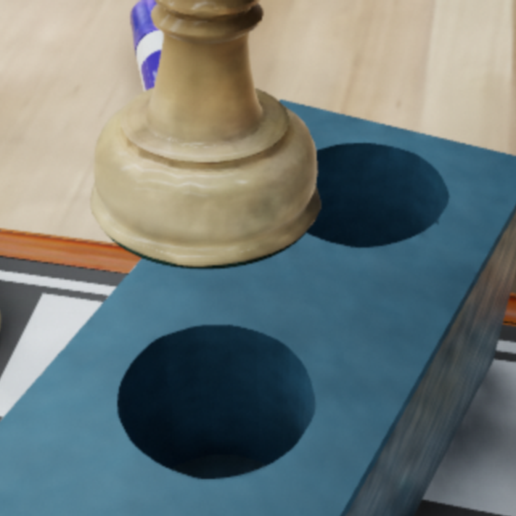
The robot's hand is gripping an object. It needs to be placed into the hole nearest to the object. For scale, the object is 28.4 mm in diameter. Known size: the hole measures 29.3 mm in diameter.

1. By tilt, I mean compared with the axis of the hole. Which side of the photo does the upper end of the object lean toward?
The right.
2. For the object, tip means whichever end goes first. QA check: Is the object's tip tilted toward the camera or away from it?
The tip is tilted 6° toward the camera.
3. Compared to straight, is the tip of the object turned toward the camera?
Yes
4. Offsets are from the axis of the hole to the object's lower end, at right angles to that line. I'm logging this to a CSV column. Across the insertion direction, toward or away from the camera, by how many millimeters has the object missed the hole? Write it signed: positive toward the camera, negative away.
-3
